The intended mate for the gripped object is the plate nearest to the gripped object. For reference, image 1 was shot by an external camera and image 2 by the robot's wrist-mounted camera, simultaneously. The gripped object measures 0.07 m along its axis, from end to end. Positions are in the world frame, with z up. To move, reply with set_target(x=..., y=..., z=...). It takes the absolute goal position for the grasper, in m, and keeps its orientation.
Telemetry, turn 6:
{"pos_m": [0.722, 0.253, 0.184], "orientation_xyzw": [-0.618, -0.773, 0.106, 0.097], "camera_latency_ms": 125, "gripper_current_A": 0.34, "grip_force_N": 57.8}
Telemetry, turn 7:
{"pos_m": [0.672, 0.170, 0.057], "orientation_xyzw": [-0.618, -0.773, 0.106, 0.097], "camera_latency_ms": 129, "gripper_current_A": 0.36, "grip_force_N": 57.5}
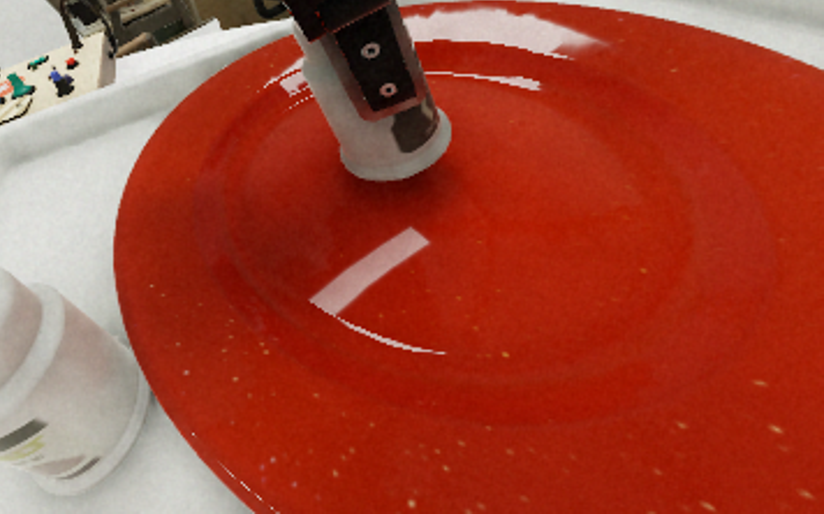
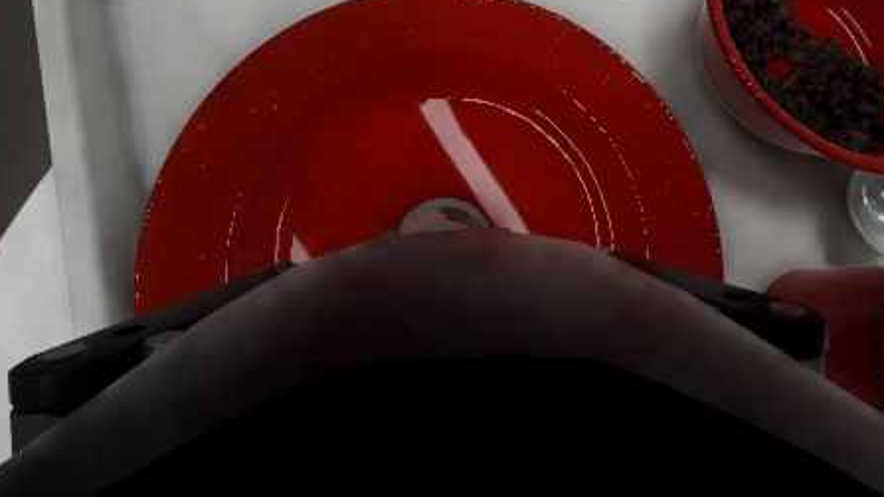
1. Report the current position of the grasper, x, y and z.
[0.672, 0.170, 0.057]

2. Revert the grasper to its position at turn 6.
set_target(x=0.722, y=0.253, z=0.184)
